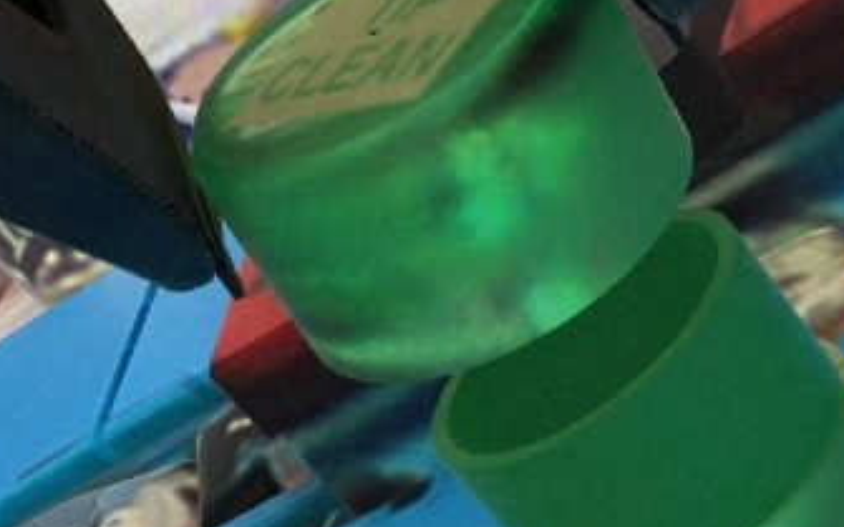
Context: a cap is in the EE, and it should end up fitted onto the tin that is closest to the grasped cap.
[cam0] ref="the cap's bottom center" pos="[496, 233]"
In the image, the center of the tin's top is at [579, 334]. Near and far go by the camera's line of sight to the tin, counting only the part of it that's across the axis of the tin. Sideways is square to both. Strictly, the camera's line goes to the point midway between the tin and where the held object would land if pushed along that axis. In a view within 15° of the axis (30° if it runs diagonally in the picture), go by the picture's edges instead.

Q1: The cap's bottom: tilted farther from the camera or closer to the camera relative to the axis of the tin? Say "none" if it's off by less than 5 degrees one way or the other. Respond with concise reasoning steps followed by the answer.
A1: If it were straight, the cap would be seen about 70° from end-on
It's seen about 62° from end-on
Its rear end leans 70 - 62 = 8° closer to the camera, so its bottom points farther from the camera
Final answer: farther
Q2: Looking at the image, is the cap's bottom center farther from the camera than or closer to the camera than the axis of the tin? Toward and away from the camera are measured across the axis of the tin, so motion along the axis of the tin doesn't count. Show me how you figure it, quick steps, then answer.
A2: Bottom at [496, 233], tin at [579, 334]
Gap along the axis ≈ 8.8 mm
Pushed straight on, it lands at [571, 325]
Its miss has a component of 11.6 px farther from the camera
Scale that way ≈ 5.5 px/mm
Offset = 11.6 / 5.5 = 2.1 mm
Final answer: farther
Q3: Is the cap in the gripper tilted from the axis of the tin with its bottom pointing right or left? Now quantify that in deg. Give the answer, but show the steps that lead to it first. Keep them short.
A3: Bottom at [496, 233]
10 mm back along its center line: [426, 118]
If it were straight, that would be at [407, 123]
The difference has a component of 17.6 px right
At about 15.0 px/mm, that's 17.6 / 15.0 = 1.2 mm
Its rear end leans asin(1.2 / 10) = 7° that way, so its bottom points left
Final answer: left, 7 degrees
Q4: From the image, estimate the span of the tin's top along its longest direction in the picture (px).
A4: 375 px
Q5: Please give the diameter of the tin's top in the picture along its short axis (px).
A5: 147 px
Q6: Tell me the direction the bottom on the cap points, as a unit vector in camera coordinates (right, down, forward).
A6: [0.41, 0.69, 0.60]
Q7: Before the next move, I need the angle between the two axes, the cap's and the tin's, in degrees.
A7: 11 degrees
